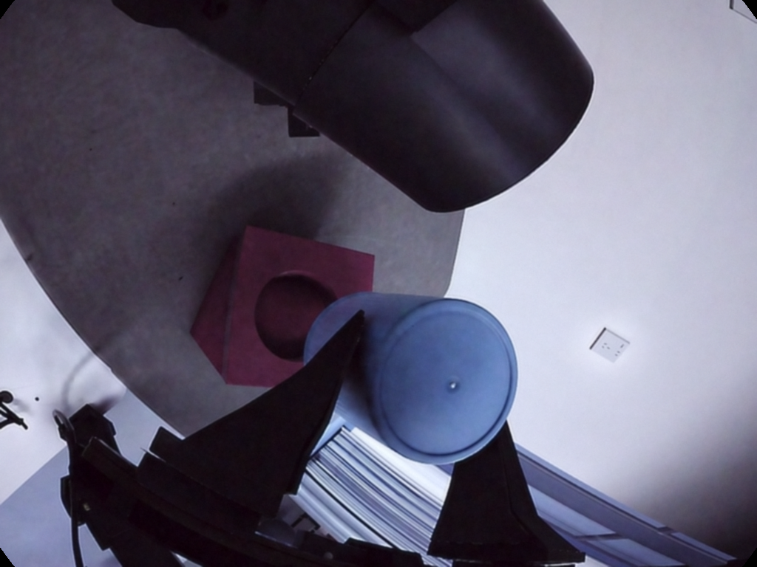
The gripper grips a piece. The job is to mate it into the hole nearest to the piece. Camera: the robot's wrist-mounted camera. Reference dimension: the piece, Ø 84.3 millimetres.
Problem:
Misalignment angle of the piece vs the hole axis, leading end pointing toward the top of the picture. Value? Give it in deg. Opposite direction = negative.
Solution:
0.9
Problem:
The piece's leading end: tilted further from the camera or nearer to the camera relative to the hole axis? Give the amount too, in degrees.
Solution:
further, 17.2°
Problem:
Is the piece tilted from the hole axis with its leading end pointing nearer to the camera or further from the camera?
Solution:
further
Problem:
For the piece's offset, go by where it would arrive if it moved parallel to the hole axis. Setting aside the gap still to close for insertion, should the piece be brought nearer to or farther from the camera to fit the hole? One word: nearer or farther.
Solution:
nearer
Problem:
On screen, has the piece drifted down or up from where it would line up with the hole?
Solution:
Down
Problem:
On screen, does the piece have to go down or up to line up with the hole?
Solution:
Up
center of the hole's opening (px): [299, 316]
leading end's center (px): [369, 357]
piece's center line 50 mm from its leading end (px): [394, 366]
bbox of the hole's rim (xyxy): [254, 270, 341, 362]
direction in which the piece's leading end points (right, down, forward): [-0.27, 0.14, 0.95]
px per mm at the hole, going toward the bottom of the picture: 1.1
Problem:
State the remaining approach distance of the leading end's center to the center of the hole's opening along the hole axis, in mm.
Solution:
Hard to tell at this size: roughly 95 to 126 mm. A closer look would settle it.
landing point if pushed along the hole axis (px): [309, 349]
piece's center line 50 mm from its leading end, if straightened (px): [420, 362]
